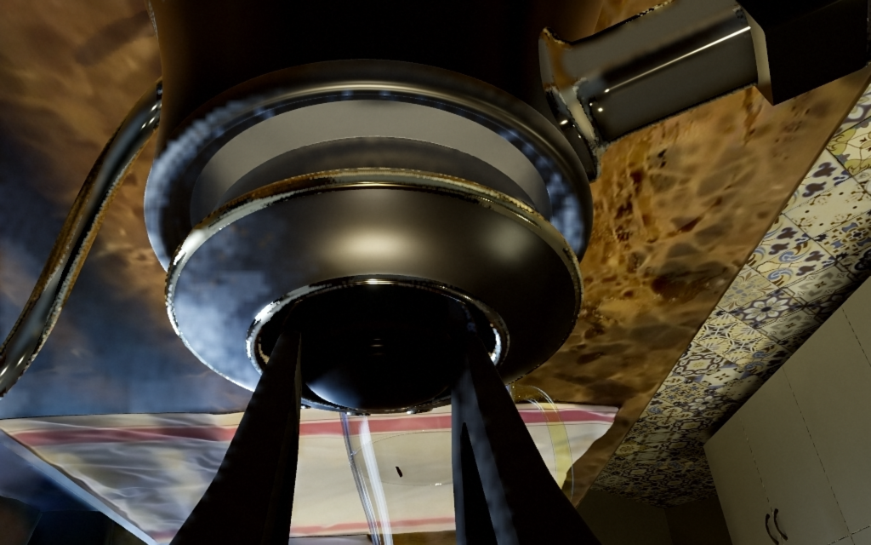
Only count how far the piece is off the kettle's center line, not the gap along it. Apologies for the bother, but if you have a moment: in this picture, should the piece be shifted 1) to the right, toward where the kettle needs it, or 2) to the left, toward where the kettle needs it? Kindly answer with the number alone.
2
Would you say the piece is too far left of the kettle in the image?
No
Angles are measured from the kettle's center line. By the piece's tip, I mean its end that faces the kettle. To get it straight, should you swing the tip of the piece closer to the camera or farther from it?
closer
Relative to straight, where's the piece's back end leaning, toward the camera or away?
It's leaning toward the camera.
